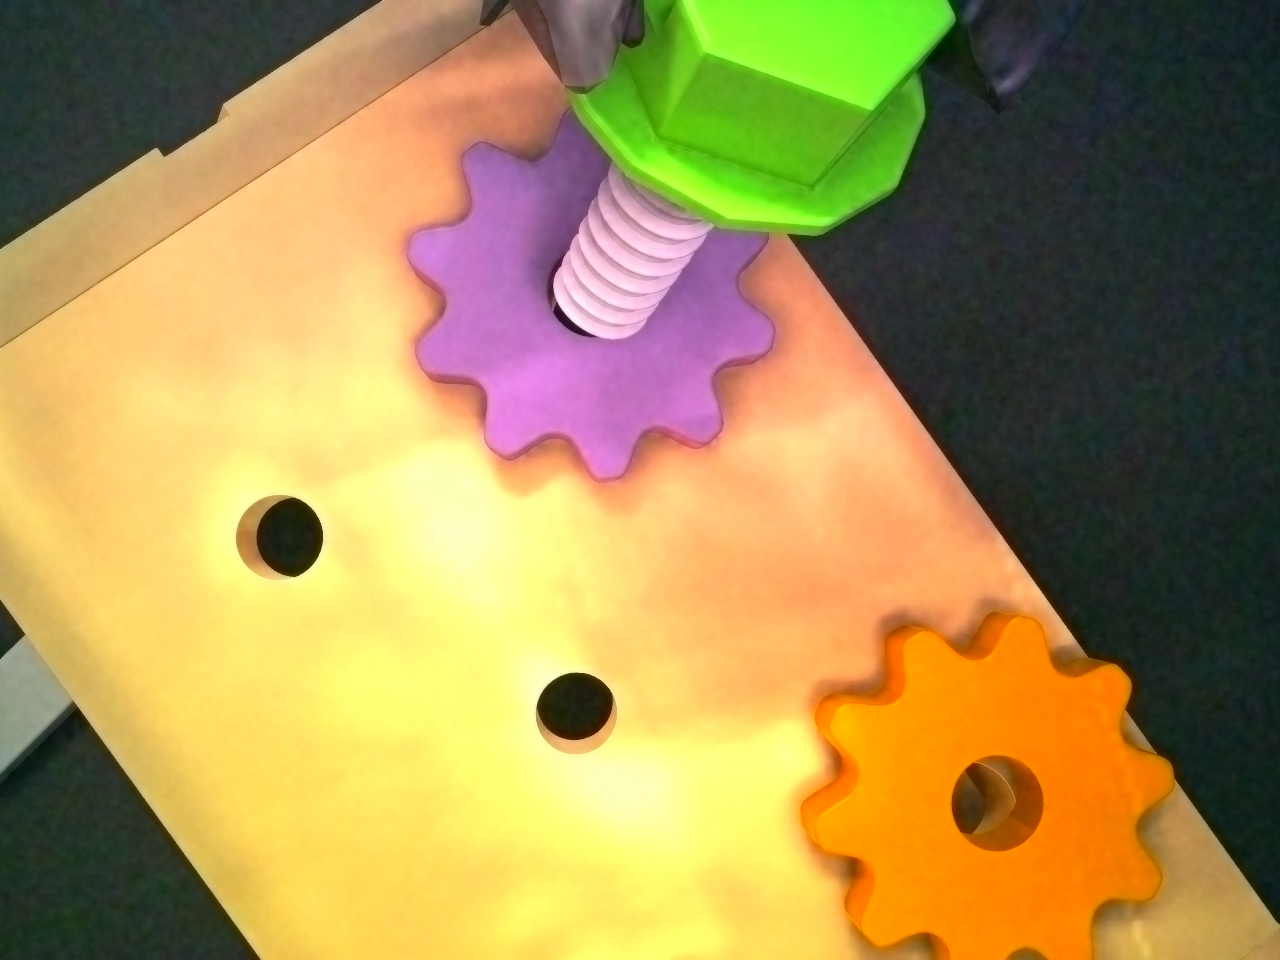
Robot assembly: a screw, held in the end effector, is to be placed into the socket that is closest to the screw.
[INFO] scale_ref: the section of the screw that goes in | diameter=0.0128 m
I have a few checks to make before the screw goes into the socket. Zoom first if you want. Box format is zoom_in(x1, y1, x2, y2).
zoom_in(250, 0, 720, 470)
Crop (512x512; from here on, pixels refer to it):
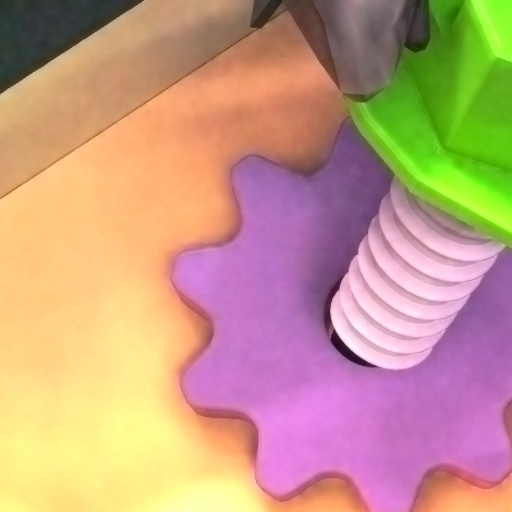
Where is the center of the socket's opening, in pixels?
[375, 316]
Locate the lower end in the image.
[373, 327]
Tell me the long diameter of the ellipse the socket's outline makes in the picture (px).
102
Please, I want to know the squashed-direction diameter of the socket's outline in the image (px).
99
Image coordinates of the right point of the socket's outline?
[426, 317]
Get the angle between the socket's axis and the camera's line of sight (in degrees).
12.4
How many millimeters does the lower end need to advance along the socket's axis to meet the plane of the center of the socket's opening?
Unclear from nearly end-on: probably 4 to 22 mm. A side view would help.
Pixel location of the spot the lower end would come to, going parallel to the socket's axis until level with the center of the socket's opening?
[367, 356]
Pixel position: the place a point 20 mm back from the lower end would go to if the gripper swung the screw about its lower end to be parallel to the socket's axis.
[381, 285]
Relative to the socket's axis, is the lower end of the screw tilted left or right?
left
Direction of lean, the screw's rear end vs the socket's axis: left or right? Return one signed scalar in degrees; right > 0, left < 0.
+13.5
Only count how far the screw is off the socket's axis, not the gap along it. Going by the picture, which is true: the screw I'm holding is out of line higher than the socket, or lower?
lower
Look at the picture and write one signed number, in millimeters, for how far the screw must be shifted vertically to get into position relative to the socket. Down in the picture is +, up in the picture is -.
-5.3 mm
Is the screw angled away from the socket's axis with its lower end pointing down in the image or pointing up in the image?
down
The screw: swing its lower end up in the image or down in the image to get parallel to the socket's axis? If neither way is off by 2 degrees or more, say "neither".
up
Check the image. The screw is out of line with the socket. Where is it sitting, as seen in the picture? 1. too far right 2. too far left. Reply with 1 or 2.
2
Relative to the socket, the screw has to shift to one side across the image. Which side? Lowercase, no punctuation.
right
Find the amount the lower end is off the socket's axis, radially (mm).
5.4
